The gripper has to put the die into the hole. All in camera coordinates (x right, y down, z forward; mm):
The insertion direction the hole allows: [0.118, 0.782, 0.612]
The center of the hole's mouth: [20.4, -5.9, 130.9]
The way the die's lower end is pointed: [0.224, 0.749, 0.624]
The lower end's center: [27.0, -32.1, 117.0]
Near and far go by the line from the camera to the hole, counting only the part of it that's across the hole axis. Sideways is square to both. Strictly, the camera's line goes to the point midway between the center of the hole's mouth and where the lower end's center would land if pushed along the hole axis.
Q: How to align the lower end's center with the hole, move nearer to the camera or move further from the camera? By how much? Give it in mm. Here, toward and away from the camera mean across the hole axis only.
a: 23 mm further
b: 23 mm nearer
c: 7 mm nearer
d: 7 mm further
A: c
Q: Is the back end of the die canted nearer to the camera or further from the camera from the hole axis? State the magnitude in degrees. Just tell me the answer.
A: 3° nearer
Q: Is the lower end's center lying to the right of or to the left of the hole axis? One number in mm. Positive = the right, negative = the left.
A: 9
